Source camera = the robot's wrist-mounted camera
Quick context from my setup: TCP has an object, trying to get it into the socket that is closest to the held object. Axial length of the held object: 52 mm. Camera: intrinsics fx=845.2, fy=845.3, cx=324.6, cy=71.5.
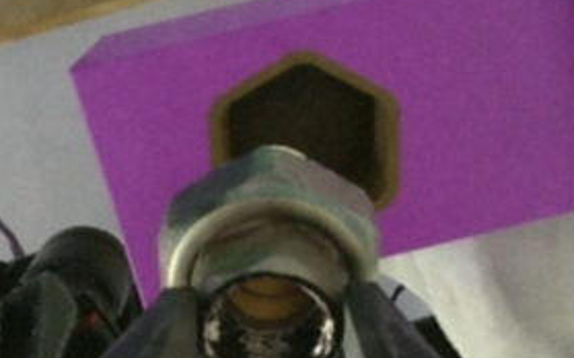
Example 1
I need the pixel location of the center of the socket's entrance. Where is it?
[305, 152]

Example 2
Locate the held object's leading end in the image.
[273, 182]

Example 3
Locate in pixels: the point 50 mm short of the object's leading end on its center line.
[268, 326]

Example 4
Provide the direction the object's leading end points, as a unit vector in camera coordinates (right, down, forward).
[-0.04, -0.36, 0.93]

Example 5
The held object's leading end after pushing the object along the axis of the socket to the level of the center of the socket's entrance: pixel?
[273, 144]

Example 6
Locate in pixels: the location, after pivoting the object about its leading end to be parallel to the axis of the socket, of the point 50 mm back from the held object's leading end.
[273, 292]

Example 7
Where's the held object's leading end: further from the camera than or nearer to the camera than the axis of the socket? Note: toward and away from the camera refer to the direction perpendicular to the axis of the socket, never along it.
Nearer

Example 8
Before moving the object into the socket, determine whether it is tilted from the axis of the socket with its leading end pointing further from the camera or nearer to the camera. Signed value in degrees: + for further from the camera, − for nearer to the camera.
-7

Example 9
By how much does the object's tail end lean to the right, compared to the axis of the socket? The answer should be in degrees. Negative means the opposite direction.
-1

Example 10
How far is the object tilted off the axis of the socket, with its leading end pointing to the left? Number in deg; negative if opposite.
-1

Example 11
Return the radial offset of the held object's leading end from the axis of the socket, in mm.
8 mm
